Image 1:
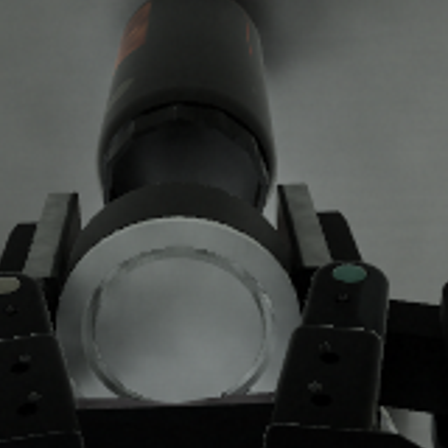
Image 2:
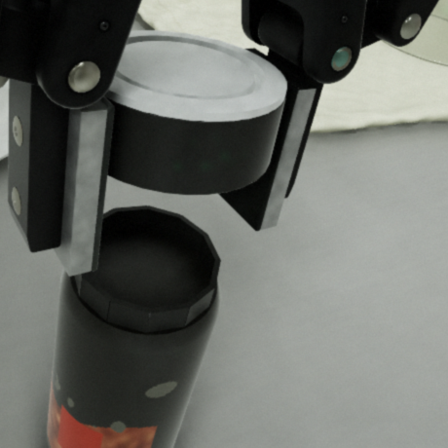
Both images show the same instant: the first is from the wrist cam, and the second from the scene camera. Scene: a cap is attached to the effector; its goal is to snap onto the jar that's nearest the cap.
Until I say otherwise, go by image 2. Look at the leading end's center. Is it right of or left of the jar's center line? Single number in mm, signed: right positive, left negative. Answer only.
-0.2
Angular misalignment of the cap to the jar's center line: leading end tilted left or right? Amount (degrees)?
right, 3 degrees
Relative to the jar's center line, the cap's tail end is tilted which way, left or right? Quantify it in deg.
left, 3 degrees
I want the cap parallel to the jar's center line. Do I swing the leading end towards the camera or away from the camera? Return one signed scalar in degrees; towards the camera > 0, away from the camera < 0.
-6
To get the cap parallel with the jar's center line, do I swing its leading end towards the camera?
no
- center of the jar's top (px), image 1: [184, 193]
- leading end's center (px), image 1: [179, 286]
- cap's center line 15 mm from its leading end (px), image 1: [178, 328]
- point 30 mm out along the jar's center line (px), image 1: [182, 272]
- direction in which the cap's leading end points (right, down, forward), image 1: [0.01, -0.41, 0.91]
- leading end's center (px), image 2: [171, 140]
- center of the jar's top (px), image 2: [148, 254]
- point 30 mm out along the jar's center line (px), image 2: [169, 155]
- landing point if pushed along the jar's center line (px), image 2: [147, 255]
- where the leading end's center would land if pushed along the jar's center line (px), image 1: [182, 194]
